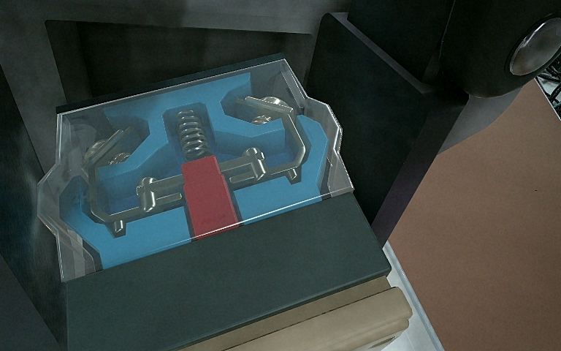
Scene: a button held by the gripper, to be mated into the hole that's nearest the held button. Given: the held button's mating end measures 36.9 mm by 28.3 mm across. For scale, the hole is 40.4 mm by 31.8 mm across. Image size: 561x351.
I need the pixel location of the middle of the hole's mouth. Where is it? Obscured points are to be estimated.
(191, 112)

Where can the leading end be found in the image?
(194, 135)

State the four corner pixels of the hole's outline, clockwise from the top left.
(43, 19), (313, 33), (284, 170), (88, 178)

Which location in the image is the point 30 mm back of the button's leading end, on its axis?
(240, 301)

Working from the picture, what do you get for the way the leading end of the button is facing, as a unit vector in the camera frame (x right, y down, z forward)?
[-0.33, -0.79, 0.52]

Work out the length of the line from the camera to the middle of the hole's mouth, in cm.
7.2 cm

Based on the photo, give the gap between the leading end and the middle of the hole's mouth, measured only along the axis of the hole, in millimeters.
6 mm

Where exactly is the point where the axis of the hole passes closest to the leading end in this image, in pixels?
(193, 132)

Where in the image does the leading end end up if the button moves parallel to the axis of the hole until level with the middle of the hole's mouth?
(191, 114)

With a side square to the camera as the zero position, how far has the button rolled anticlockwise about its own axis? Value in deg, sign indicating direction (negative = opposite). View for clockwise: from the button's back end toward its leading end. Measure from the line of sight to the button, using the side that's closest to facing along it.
+2

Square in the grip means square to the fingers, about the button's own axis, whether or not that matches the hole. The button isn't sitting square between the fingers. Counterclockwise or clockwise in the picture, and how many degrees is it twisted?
Counterclockwise, 13°

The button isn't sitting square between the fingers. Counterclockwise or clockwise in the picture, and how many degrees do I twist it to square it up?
Clockwise, 13°

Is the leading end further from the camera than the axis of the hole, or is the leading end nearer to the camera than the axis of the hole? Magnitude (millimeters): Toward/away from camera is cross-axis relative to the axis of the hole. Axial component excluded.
further, 1 mm

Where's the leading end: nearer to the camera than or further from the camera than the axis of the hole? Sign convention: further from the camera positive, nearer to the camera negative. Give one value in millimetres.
+1

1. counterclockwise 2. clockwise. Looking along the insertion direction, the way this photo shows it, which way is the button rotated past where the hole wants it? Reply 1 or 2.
1

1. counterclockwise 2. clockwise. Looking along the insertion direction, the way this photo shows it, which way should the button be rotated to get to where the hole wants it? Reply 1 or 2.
2

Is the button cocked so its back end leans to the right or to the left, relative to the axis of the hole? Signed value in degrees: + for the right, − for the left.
+7

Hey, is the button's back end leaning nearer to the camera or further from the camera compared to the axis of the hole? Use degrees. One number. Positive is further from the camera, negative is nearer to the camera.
+10

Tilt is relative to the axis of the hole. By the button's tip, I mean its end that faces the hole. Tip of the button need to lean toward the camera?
No

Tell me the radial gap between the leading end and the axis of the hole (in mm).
1 mm
